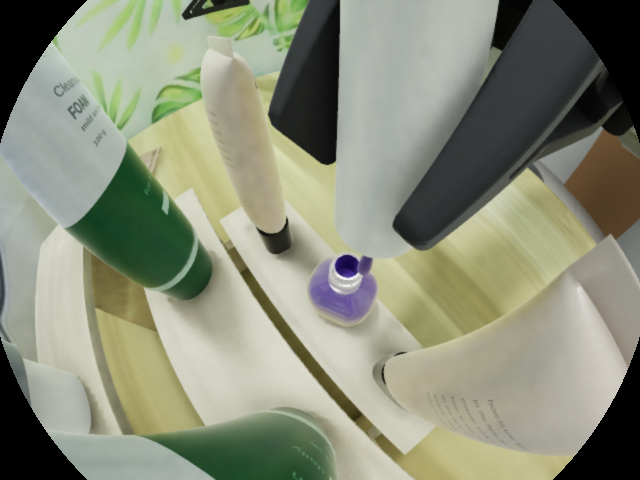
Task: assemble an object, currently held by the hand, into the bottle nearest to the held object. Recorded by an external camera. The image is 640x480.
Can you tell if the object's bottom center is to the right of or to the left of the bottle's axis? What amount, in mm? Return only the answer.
Right, 5.5 mm

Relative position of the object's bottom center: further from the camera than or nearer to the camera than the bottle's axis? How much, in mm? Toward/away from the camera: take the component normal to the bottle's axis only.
Nearer, 6.2 mm

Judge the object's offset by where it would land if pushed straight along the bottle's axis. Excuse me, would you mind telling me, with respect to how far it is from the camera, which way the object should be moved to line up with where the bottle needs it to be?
Farther from the camera

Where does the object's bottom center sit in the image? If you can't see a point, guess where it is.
[363, 271]

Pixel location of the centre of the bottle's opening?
[347, 265]

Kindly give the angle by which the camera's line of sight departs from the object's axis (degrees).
22°

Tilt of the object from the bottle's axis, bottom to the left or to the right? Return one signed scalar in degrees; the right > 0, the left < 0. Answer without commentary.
1

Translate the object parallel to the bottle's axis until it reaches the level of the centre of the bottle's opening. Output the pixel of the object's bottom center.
[358, 285]

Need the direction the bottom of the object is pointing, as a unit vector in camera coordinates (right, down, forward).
[0.06, 0.48, 0.87]

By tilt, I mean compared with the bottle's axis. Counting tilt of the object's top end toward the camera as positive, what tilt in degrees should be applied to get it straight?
-2°

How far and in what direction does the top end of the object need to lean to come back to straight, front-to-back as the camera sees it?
2° away from the camera
